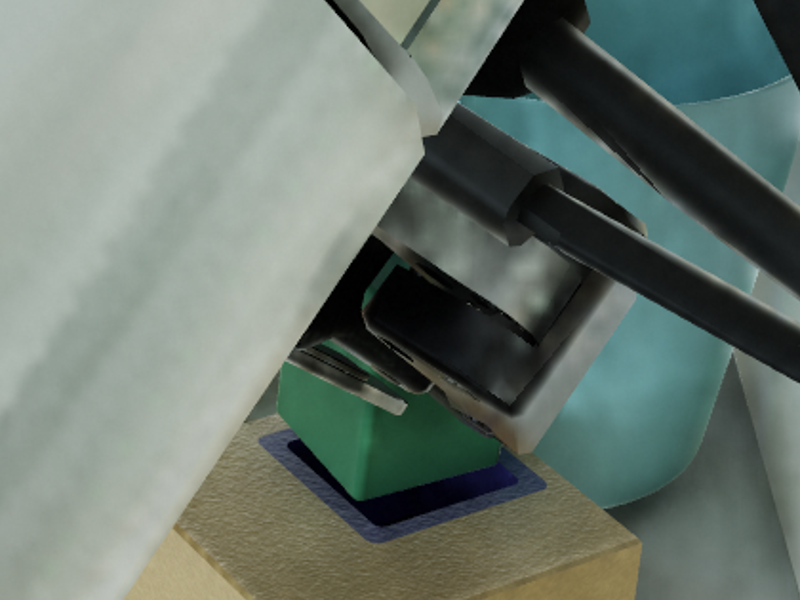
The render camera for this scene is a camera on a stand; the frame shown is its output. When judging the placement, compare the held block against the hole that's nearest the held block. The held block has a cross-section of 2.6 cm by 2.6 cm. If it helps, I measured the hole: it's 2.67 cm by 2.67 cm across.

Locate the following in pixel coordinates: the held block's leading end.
[386, 439]
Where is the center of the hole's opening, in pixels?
[402, 462]
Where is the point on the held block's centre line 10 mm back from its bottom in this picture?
[394, 386]
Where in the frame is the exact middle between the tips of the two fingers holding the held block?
[423, 338]
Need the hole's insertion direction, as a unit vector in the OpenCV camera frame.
[-0.11, 0.86, 0.49]
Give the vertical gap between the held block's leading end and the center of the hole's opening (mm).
3.1
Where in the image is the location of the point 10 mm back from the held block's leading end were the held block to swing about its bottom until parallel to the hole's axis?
[391, 384]
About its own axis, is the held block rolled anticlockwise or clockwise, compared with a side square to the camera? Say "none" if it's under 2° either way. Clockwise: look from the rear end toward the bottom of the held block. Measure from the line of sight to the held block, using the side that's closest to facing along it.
Anticlockwise
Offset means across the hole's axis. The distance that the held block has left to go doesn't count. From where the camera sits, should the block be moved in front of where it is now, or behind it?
in front
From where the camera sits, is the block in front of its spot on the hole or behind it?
behind
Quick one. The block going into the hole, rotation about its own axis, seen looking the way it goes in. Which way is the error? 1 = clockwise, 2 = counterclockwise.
1
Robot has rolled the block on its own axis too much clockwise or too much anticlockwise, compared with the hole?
clockwise
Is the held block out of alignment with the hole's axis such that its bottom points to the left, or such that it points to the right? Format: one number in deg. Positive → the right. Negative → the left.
-3
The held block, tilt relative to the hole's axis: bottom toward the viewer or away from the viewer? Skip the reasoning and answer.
Away
